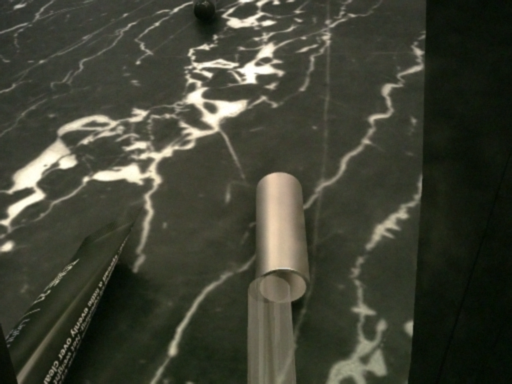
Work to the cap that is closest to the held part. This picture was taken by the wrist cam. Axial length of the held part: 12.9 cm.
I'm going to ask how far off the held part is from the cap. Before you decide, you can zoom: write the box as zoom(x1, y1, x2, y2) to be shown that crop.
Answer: zoom(150, 194, 340, 384)
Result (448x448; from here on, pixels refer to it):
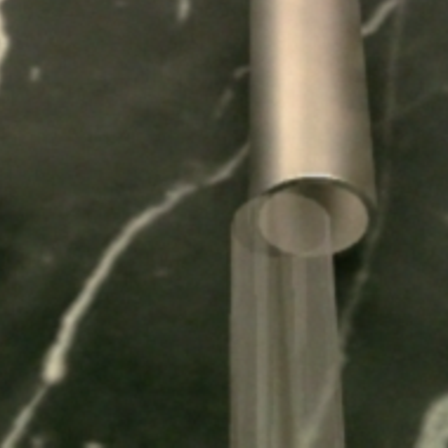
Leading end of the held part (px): (281, 225)
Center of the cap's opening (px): (313, 220)
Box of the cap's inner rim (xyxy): [259, 183, 367, 255]
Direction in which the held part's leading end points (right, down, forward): [0.00, -0.66, 0.76]
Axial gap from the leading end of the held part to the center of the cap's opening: 3 mm
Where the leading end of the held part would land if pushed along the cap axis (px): (280, 206)
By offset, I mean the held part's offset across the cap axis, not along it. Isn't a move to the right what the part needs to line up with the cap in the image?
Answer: Yes
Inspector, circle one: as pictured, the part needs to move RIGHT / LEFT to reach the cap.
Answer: Right
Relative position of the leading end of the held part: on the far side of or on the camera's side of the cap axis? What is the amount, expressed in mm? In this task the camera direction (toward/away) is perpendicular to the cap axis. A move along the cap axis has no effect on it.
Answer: Camera's side, 2 mm
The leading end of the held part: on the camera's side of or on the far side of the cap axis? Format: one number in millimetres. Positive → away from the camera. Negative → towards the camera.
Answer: -2
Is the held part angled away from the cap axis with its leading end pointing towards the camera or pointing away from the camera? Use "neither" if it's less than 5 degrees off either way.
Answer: neither
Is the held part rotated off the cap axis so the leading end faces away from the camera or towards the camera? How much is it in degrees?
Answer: Towards, 1 degree
